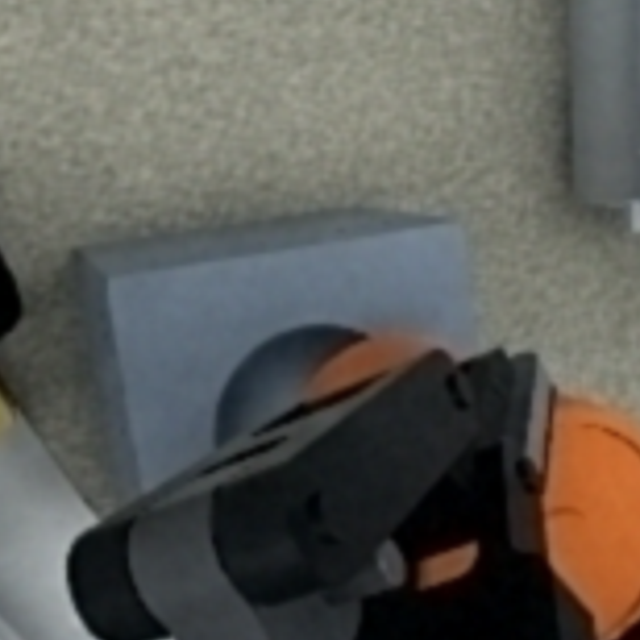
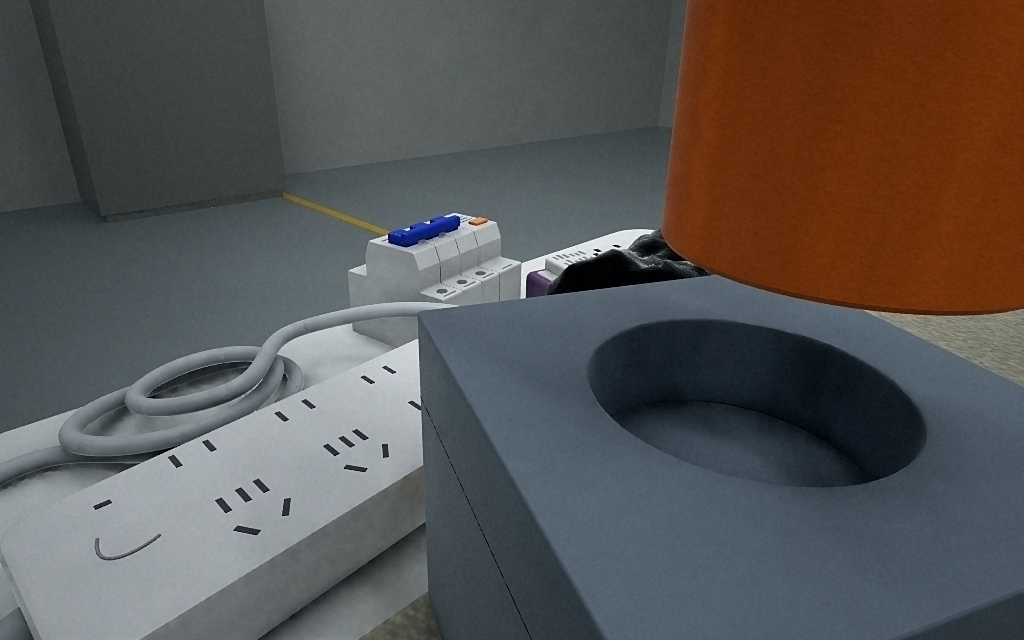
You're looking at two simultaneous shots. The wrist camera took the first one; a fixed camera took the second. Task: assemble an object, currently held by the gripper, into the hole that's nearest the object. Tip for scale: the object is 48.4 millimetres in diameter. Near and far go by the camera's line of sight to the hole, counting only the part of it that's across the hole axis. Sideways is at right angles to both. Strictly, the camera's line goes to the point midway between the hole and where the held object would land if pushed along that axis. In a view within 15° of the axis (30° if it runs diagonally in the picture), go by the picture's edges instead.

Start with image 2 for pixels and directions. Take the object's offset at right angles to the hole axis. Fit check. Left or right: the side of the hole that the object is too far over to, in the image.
Right
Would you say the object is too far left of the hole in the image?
No
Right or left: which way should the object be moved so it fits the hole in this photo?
left
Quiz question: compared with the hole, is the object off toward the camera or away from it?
Toward it
